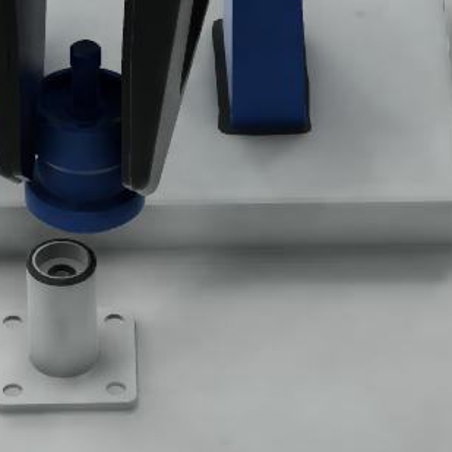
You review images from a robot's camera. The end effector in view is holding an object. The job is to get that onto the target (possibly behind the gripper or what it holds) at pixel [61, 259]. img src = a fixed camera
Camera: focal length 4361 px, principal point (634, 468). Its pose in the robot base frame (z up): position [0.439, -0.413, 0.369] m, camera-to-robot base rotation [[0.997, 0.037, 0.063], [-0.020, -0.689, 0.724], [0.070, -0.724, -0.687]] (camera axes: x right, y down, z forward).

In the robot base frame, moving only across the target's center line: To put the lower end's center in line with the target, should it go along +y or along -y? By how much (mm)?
3.0 mm -y
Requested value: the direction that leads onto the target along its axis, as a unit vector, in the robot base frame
[0.00, 0.00, -1.00]
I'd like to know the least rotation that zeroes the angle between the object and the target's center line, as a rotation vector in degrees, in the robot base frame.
[4, -1, 0]
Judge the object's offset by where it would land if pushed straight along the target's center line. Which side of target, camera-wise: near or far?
Far.
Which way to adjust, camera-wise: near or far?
Near.
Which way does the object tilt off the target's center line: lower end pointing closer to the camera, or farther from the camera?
closer
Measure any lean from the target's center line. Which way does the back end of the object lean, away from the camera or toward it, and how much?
Away from the camera, 3 degrees.
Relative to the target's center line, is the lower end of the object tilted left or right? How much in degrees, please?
1° left
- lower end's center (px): (85, 199)
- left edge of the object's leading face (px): (24, 199)
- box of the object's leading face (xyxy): [24, 164, 145, 236]
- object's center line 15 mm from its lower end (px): (85, 96)
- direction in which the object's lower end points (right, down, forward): [-0.08, 0.76, 0.64]
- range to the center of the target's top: 52.7 cm
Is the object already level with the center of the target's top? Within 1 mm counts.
no
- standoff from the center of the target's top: 7.0 mm
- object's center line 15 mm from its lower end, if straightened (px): (83, 101)
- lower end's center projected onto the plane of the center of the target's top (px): (86, 244)
